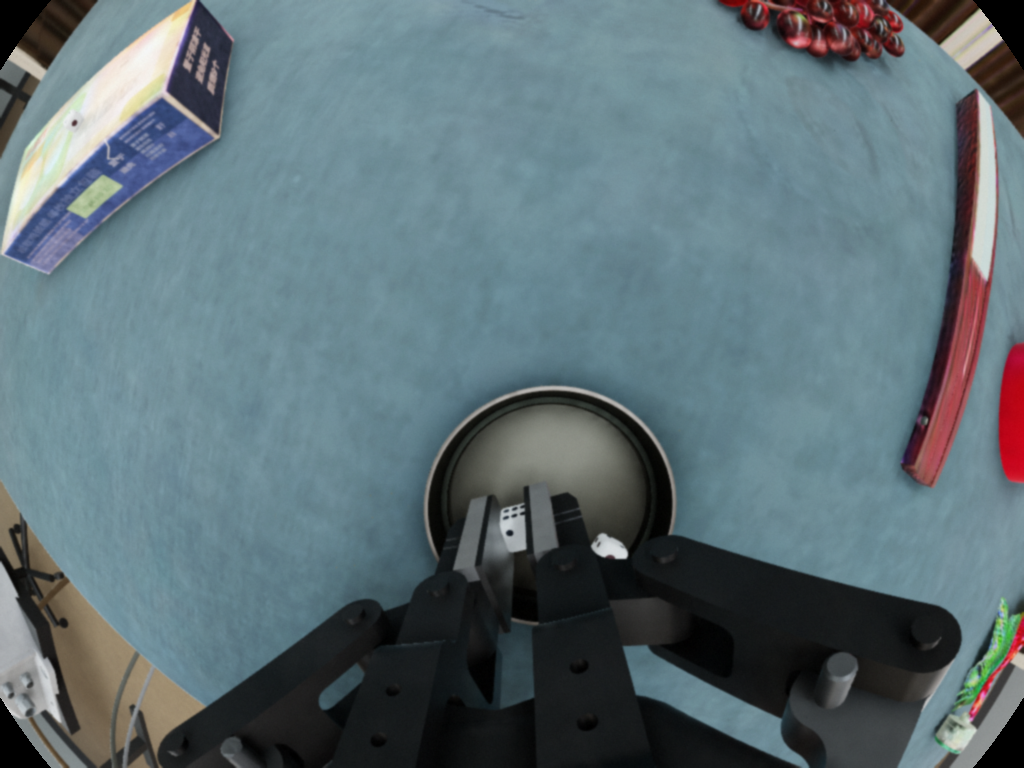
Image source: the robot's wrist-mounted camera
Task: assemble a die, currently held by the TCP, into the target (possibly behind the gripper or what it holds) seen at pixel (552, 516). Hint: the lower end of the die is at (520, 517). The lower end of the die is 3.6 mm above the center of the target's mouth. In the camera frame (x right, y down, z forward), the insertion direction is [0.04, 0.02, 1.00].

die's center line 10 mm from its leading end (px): (520, 535)
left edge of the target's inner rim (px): (428, 521)
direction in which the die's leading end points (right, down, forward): [0.02, -0.22, 0.98]
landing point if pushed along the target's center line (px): (520, 514)
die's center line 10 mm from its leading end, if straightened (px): (519, 528)

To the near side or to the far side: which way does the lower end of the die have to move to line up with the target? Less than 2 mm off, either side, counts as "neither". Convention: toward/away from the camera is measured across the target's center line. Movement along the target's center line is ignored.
neither

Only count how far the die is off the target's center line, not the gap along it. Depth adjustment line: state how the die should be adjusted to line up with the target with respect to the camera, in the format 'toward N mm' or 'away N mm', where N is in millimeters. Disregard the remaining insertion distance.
away 1.3 mm

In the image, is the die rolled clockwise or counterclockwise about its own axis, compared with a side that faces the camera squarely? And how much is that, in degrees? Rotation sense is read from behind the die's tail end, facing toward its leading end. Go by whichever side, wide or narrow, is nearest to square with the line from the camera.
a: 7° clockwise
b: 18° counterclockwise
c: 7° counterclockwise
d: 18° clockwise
b

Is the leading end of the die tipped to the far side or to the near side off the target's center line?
near side

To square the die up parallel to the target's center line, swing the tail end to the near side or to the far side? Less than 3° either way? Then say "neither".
near side
